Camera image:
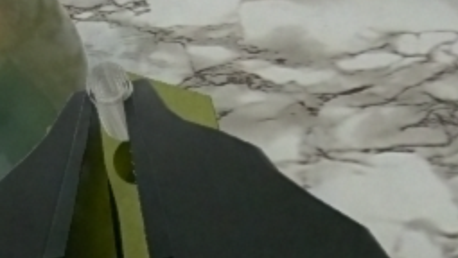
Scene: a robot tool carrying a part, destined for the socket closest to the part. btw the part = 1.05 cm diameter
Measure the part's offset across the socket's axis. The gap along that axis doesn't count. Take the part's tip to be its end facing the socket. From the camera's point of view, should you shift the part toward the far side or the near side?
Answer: The near side

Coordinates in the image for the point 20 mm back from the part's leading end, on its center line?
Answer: (116, 104)

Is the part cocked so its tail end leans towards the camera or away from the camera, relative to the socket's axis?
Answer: towards

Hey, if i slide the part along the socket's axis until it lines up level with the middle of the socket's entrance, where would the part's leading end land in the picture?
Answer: (133, 154)

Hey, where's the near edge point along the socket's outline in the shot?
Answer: (143, 183)

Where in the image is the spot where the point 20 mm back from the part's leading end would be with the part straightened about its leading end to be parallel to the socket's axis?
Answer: (112, 85)

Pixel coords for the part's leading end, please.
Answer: (123, 119)

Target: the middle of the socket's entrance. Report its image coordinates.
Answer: (136, 159)
